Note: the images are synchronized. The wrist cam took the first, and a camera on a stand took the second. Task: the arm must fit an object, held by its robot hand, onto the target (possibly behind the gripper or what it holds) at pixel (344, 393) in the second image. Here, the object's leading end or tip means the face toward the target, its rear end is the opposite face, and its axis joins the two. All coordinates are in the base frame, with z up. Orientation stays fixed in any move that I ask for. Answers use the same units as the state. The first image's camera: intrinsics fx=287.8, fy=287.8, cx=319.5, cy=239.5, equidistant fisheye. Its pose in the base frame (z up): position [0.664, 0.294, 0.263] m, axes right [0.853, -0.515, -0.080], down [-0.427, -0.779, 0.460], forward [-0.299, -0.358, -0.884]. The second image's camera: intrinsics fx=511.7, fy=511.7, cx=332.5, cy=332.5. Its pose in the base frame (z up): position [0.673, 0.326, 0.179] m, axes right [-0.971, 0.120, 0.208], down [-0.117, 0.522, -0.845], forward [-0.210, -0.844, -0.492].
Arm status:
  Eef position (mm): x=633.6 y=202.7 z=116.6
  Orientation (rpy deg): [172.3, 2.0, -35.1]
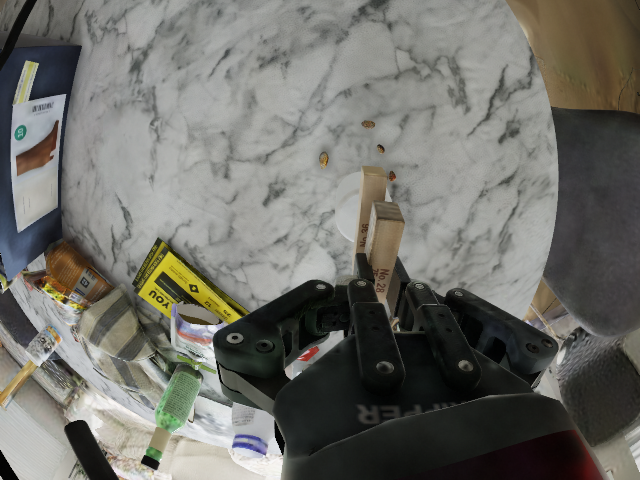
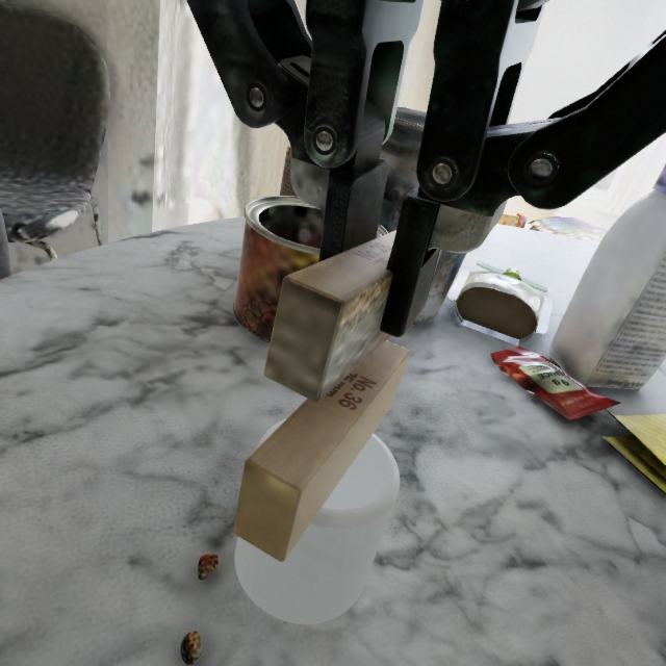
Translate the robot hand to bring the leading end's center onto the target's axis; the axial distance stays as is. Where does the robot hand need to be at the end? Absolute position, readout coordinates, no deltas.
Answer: x=636.3 y=213.7 z=116.6

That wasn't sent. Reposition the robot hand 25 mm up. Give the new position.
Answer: x=633.6 y=202.7 z=141.6
